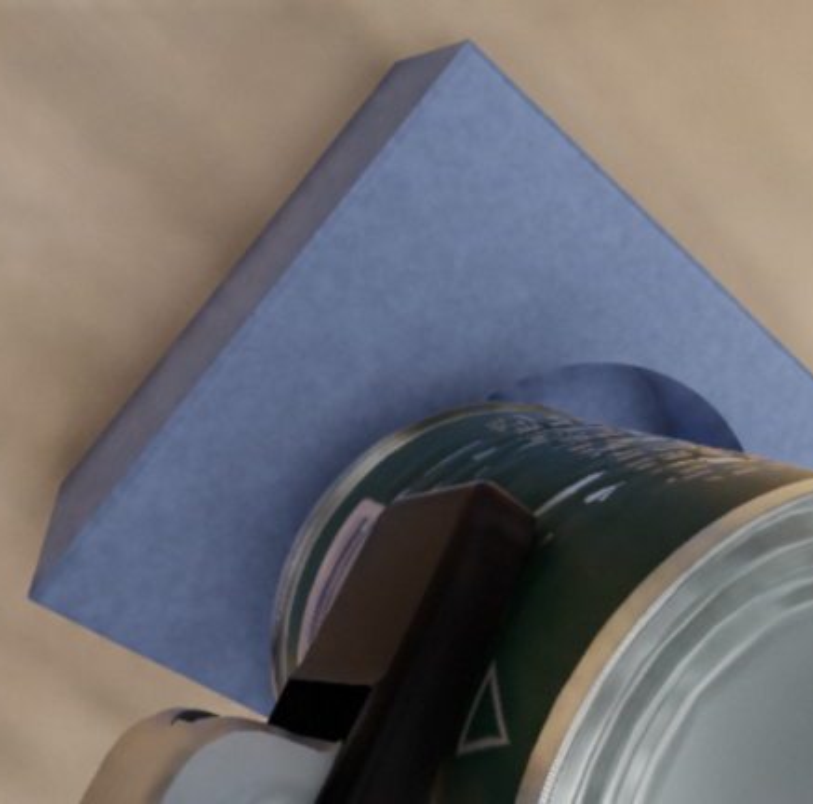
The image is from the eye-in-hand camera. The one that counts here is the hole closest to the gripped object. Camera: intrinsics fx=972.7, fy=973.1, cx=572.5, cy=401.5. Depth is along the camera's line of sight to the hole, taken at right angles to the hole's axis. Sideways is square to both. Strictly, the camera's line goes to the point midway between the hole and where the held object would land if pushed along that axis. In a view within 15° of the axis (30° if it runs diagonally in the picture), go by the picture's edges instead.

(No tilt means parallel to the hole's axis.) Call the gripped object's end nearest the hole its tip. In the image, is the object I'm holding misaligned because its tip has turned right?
No

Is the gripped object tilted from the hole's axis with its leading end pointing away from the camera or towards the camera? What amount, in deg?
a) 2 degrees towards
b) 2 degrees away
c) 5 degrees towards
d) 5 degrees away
b

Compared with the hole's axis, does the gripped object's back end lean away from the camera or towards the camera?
towards

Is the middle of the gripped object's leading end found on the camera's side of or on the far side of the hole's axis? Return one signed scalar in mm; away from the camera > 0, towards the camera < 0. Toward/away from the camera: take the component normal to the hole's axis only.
-13
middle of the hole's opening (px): [583, 562]
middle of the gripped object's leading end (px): [488, 615]
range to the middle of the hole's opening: 17.5 cm
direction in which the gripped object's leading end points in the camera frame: [-0.50, -0.09, 0.86]
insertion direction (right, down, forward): [-0.38, -0.25, 0.89]
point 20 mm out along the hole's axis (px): [631, 611]
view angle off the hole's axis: 33 degrees
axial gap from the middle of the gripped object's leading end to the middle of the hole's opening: 14 mm
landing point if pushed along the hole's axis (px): [463, 578]
